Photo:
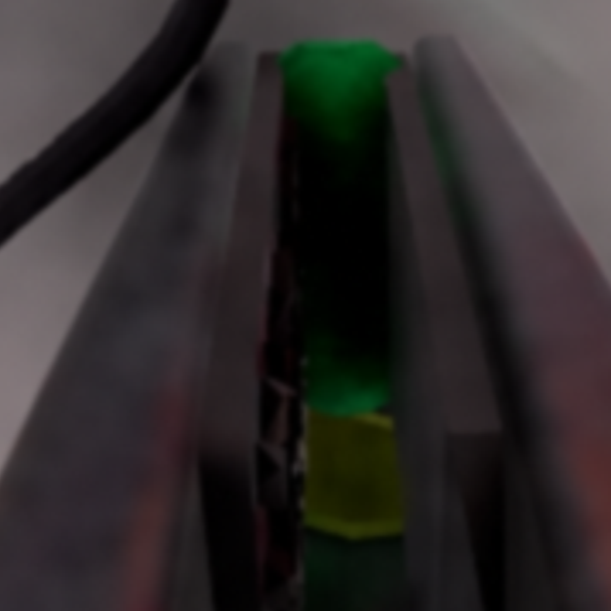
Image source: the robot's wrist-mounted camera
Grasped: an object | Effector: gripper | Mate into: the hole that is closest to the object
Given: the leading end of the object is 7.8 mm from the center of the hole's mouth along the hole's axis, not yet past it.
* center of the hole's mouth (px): [346, 465]
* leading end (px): [344, 400]
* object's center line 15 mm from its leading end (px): [339, 220]
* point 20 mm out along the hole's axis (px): [383, 252]
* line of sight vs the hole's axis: 57 degrees
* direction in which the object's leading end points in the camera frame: [0.03, 0.98, 0.17]
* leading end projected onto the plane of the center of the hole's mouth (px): [330, 479]
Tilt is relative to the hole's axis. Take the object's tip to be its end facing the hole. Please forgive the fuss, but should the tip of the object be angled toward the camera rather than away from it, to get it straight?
No
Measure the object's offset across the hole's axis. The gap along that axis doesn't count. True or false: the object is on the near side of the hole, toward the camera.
True
